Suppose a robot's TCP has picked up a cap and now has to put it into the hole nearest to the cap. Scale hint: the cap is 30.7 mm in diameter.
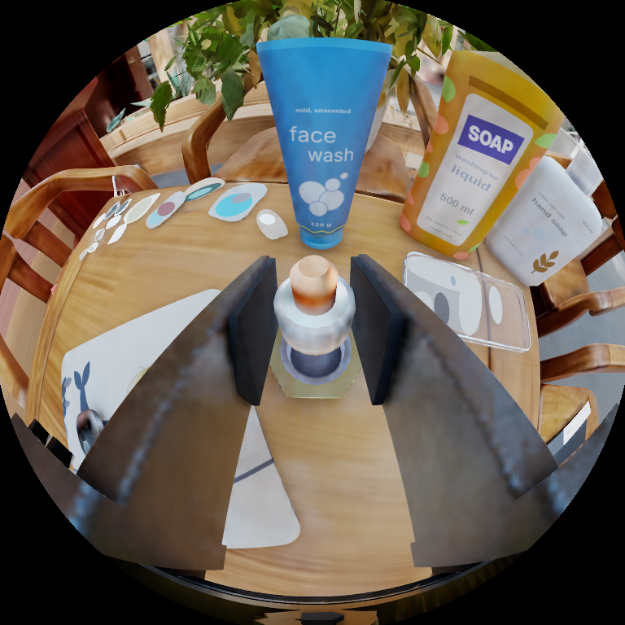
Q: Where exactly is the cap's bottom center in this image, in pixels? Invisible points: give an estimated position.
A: [315, 321]
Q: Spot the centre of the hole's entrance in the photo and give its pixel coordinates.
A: [315, 348]
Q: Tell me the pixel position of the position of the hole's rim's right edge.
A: [344, 348]
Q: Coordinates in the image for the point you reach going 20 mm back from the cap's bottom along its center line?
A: [314, 295]
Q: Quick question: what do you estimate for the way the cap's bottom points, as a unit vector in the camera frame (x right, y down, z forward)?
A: [0.03, 0.51, 0.86]
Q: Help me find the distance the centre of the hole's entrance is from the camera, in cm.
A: 12.6 cm
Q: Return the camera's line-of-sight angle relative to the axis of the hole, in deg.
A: 12.4
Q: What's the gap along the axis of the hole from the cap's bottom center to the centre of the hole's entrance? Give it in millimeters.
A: Hard to tell when looking along the axis: probably 20 to 33 mm. A side view would settle it.
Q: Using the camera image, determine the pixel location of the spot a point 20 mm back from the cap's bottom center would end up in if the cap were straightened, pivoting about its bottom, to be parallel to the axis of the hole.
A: [314, 303]
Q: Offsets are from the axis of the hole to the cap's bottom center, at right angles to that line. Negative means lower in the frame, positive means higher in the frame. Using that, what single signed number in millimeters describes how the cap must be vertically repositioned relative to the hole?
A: -5.2 mm
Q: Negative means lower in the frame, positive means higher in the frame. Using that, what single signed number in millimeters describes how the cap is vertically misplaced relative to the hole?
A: +5.2 mm
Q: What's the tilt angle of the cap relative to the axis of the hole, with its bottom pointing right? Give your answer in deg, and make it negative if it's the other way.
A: 0.3
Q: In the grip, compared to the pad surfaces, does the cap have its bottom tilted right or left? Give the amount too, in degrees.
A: 0.6° right
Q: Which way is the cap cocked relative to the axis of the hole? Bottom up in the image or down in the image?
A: Down
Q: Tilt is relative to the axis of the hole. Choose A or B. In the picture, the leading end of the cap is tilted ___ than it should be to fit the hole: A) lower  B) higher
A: A
